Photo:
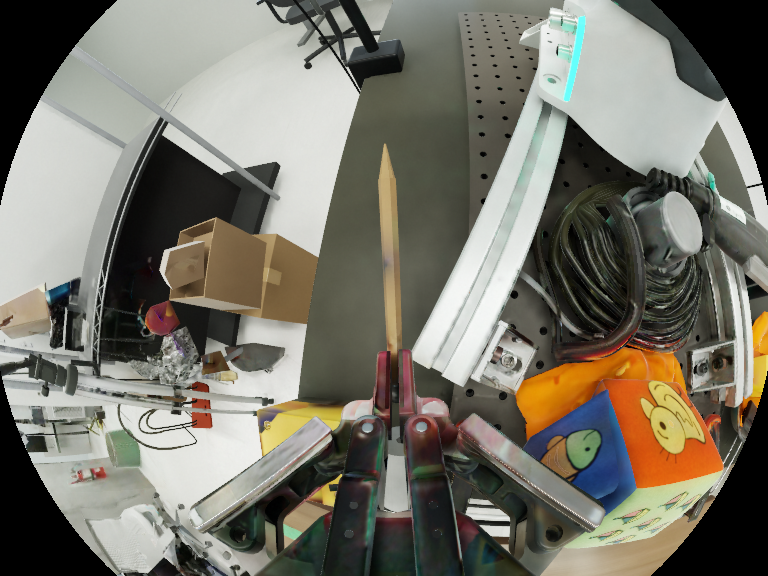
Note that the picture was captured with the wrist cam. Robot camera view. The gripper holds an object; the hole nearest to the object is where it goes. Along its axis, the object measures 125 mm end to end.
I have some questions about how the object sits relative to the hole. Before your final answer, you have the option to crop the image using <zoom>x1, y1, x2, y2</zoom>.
<zoom>350, 360, 490, 500</zoom>
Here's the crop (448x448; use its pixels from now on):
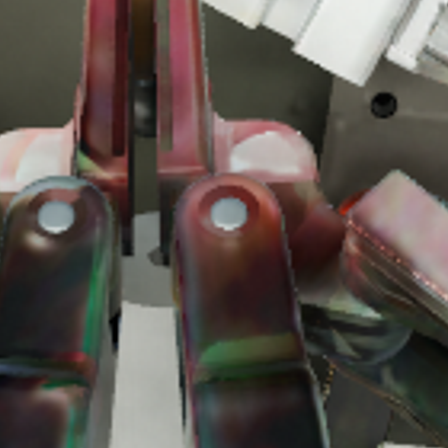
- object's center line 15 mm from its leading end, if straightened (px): (146, 47)
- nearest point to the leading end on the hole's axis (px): (166, 117)

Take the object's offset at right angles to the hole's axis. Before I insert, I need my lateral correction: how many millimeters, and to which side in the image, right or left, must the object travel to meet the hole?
3.1 mm, right

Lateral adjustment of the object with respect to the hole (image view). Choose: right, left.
Right
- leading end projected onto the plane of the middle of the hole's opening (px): (152, 268)

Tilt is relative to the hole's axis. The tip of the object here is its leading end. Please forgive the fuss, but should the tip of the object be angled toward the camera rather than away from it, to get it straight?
Yes

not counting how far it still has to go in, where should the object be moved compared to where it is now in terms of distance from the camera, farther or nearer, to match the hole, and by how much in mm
farther, 3.8 mm

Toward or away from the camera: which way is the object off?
Toward the camera
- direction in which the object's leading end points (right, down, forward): [0.05, 0.95, 0.30]
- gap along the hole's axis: 30.0 mm
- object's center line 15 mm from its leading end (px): (146, 58)
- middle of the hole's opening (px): (168, 256)
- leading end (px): (148, 127)
